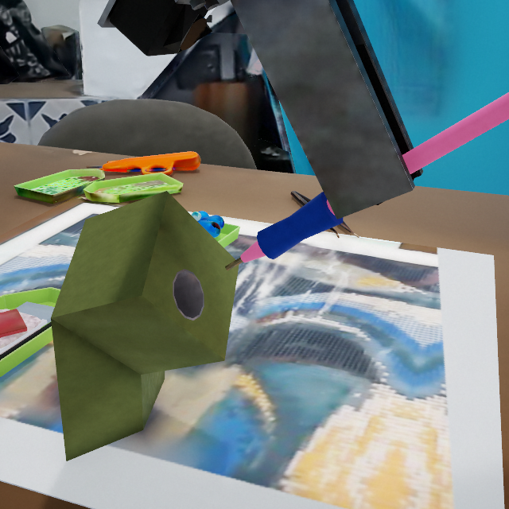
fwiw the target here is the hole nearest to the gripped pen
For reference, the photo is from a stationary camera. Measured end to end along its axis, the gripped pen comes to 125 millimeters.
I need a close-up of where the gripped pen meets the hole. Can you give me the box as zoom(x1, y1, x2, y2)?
zoom(130, 170, 340, 380)
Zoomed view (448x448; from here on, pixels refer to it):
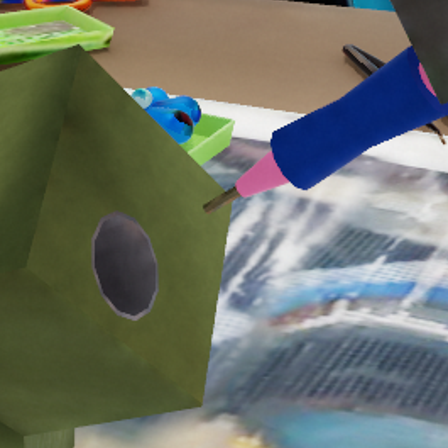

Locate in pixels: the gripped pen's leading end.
(207, 209)

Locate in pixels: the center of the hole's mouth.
(126, 265)

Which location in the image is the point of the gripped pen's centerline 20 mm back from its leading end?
(298, 156)

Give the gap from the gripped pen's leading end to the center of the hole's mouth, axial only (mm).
13.4

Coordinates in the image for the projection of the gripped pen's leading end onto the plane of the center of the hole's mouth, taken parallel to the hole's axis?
(142, 225)

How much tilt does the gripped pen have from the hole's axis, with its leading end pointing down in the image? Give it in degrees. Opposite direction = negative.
13

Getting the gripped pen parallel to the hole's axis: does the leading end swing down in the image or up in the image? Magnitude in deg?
13° up

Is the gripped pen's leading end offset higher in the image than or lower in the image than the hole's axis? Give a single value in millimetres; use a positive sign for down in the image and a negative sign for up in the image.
-5.9

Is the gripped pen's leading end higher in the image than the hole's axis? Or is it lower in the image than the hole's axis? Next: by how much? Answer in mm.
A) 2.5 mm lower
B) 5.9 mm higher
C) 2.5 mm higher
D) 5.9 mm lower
B

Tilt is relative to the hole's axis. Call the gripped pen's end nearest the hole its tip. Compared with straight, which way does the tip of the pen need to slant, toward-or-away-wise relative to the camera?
Toward the camera

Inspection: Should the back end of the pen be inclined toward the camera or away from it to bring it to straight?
The back end should be inclined 3° away from the camera.

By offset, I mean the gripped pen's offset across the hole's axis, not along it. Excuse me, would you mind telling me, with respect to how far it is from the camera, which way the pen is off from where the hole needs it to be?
Too far from the camera

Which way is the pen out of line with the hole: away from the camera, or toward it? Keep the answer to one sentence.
It is out of line away from the camera.
